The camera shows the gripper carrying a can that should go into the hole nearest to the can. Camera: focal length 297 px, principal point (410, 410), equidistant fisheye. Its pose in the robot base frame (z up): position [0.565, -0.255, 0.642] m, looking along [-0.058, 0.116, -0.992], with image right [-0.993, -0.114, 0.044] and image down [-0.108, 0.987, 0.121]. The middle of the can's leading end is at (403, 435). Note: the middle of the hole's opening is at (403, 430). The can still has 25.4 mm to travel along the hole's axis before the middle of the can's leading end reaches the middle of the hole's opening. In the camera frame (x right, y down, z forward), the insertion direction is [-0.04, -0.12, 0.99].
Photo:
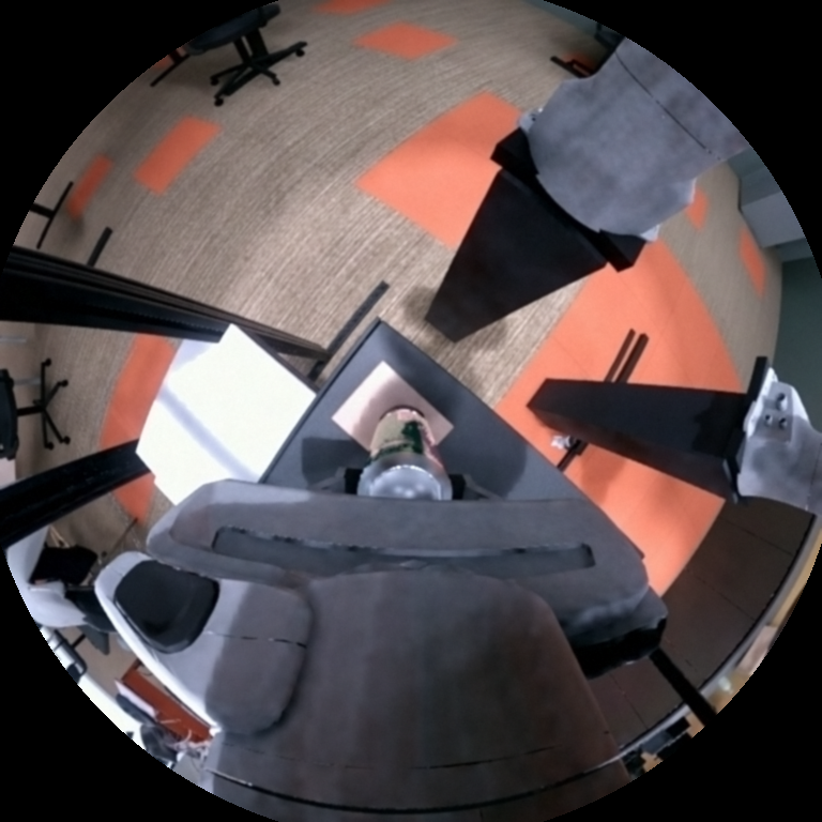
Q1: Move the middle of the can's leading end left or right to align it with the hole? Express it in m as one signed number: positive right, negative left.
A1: 0.0006
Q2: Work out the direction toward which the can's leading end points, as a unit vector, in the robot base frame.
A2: [0.00, -0.06, -1.00]
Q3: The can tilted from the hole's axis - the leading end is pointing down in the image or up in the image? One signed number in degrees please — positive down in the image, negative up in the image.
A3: -4
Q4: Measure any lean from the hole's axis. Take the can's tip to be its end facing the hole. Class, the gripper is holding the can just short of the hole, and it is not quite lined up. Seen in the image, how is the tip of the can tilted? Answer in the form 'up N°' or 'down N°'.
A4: up 4°
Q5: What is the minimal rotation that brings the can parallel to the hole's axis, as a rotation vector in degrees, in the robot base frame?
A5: [4, 0, 0]
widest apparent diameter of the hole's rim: 52 px
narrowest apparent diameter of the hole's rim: 51 px
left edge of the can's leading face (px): (375, 435)
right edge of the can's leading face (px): (430, 435)
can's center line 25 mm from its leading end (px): (403, 443)
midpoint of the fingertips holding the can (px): (403, 481)
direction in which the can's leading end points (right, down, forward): [-0.03, -0.18, 0.98]
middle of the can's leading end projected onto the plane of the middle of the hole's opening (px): (402, 430)
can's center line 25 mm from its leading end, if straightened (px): (403, 441)
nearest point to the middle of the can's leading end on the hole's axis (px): (403, 435)
